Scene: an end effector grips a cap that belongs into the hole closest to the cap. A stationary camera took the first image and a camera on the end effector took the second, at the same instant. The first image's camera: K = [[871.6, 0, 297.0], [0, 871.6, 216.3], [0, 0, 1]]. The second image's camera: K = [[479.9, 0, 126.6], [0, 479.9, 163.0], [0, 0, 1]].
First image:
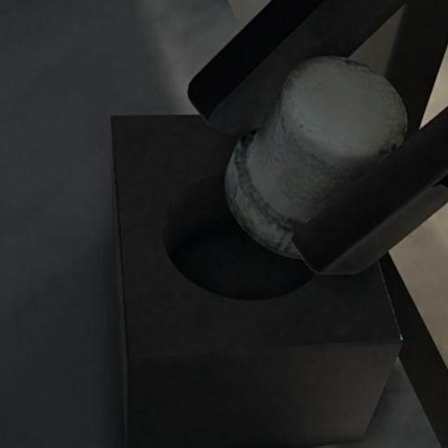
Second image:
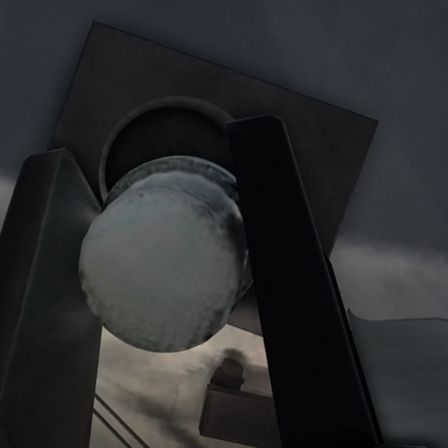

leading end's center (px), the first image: (296, 195)
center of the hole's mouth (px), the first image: (245, 232)
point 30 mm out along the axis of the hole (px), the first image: (267, 97)
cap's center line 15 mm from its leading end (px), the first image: (326, 143)
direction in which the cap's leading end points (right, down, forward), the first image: [-0.30, 0.52, 0.80]
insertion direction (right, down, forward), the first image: [-0.15, 0.66, 0.74]
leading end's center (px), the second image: (181, 231)
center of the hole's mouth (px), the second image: (177, 175)
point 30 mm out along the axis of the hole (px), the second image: (198, 178)
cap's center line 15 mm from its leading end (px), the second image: (168, 253)
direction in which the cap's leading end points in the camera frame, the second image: [0.23, -0.06, 0.97]
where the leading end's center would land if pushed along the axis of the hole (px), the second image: (178, 227)
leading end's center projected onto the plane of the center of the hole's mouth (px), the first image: (292, 215)
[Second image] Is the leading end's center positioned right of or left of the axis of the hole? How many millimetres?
0 mm
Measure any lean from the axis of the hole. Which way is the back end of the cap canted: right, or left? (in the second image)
It's canted left.
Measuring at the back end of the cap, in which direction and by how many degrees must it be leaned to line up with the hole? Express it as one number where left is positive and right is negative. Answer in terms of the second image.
-11.6°
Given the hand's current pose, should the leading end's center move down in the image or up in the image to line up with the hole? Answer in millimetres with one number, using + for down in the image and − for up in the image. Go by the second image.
-9
